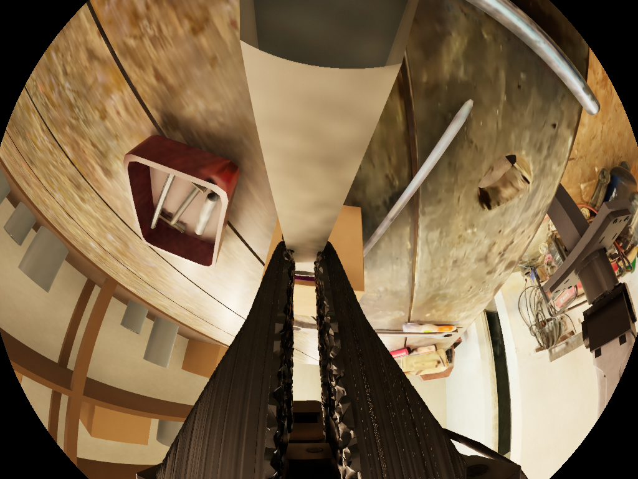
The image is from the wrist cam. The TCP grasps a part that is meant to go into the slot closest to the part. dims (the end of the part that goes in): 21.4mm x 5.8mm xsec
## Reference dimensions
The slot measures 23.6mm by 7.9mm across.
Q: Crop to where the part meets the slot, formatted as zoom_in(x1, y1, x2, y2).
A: zoom_in(220, 130, 420, 330)
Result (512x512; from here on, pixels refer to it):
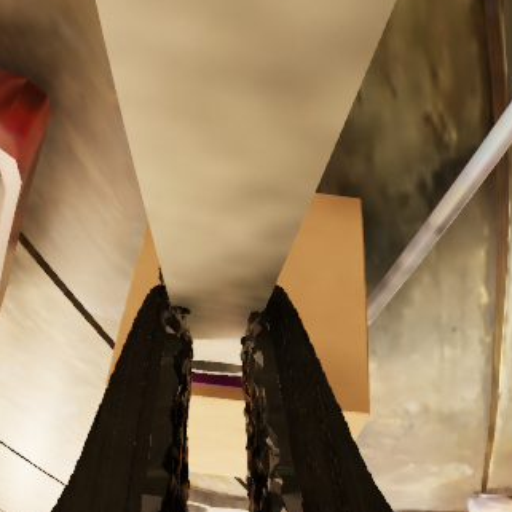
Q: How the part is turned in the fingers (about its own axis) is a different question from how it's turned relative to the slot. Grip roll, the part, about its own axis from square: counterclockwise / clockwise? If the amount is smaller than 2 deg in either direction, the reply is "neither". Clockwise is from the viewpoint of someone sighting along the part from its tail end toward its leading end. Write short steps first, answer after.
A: Across its leading end, its midline runs from [186, 357] to [241, 362]
Square in the fingers, that would run from [185, 360] to [241, 359]
So it's rolled about 6° clockwise
Answer: Clockwise
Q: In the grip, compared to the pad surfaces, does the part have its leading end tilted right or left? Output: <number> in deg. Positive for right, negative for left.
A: -1
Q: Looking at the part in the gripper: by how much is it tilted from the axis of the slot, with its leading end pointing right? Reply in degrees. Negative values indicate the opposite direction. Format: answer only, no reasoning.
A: -1
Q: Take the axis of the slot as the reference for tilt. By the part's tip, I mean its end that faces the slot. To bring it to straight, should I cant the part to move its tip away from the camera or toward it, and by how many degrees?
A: Tip toward the camera, 22°
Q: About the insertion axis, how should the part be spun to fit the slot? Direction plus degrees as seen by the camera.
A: CW 2°
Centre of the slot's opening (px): [242, 371]
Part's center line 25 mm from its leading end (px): [215, 338]
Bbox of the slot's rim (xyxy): [185, 349, 298, 393]
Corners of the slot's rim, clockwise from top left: [191, 349], [298, 361], [296, 393], [185, 381]
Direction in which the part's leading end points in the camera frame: [-0.08, 0.27, 0.96]
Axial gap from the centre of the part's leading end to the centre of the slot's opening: 4.6 mm
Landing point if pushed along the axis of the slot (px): [213, 370]
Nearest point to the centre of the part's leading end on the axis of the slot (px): [244, 360]
